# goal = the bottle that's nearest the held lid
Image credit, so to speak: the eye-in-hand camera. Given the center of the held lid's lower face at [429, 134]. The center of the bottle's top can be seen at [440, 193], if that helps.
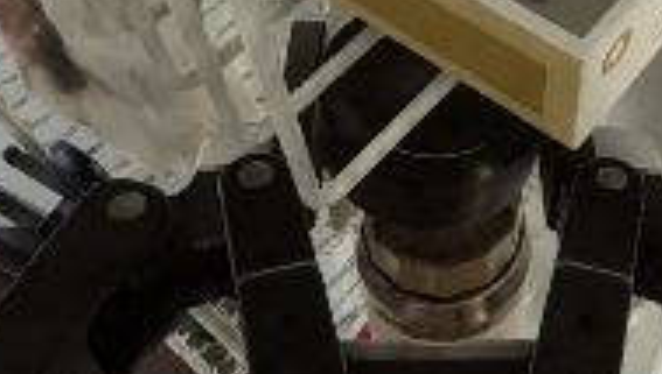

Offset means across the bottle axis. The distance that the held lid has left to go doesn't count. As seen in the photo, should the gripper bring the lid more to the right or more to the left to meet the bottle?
It should bring it more to the right.

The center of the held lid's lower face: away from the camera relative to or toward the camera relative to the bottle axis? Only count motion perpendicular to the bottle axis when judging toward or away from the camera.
toward

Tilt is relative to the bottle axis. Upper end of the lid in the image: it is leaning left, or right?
right

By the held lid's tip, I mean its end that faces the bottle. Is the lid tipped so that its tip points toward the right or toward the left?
Its tip points toward the left.

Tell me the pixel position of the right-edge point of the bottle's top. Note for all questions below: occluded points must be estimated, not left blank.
[522, 186]

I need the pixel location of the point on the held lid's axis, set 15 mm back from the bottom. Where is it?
[432, 90]

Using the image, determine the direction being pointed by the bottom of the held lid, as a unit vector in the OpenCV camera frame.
[-0.10, 0.61, 0.78]

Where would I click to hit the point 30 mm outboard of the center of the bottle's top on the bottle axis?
[435, 121]

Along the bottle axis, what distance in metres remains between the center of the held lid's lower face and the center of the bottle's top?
0.0329 m

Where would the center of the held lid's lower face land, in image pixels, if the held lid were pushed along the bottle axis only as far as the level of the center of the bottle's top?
[436, 212]
